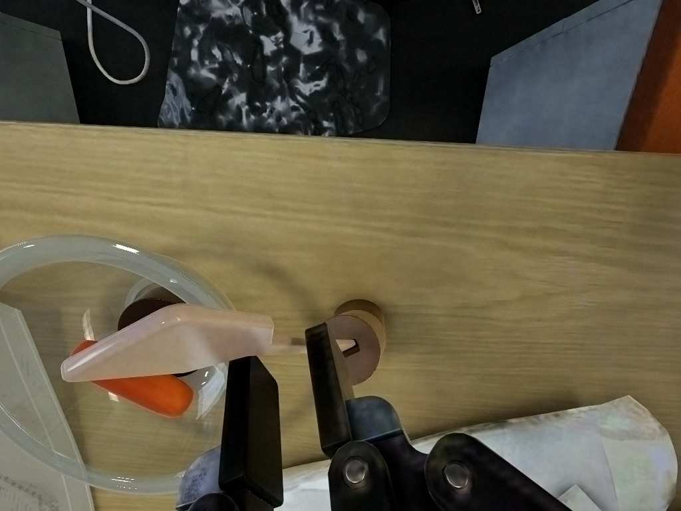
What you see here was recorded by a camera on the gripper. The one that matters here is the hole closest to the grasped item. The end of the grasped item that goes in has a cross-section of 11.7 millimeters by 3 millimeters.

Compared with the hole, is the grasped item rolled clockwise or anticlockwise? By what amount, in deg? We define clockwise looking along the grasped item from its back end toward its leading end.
anticlockwise, 2°

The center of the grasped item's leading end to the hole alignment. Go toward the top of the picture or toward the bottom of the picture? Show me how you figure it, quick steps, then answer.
Leading end at (346, 346), hole at (345, 350)
Gap along the axis ≈ 3.8 mm
Pushed straight in, it lands at (347, 345)
Its miss has a component of 4.8 px toward the top of the picture
Scale that way ≈ 1.85 px/mm
Offset = 4.8 / 1.85 = 2.6 mm
=> down

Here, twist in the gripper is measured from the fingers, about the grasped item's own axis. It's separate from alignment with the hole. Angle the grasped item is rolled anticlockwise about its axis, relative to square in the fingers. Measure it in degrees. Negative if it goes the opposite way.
5

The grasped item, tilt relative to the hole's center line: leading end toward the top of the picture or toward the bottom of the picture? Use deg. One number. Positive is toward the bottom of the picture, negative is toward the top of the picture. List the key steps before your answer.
Leading end at (346, 346)
50 mm back along its center line: (318, 346)
If it were straight, that would be at (324, 366)
The difference has a component of 20.1 px toward the top of the picture
At about 2.54 px/mm, that's 20.1 / 2.54 = 7.9 mm
Its back end leans asin(7.9 / 50) = 9° that way, so its leading end points toward the bottom of the picture
=> 9

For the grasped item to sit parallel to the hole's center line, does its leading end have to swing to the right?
no

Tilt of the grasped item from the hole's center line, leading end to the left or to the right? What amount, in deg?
right, 3°
